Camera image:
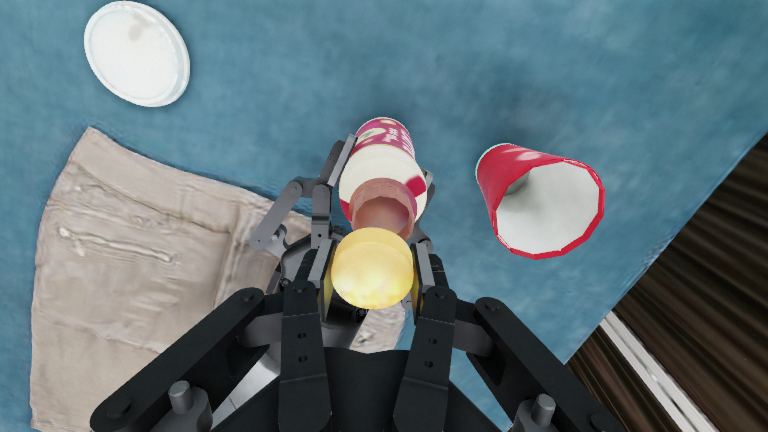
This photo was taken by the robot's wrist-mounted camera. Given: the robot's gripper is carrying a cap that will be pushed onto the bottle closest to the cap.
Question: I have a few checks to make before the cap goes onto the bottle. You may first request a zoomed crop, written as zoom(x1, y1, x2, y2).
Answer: zoom(290, 170, 450, 330)
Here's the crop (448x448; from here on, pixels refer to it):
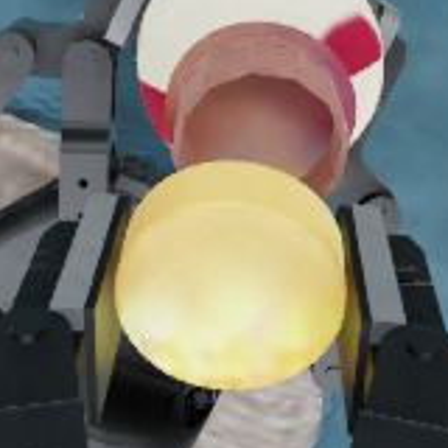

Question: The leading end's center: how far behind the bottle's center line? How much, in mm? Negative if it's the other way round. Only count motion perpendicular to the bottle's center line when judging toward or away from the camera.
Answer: +13.4

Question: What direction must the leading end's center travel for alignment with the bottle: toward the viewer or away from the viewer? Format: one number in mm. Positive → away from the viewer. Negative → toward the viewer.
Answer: -13.4

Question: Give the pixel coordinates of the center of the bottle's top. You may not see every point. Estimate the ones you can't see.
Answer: (260, 150)

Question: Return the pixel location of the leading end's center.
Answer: (236, 247)

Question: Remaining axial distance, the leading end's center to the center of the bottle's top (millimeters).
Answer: 12.8 mm

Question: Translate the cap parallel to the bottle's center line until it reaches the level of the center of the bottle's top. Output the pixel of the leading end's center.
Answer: (238, 211)

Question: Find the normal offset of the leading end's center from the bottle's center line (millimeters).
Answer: 13.9
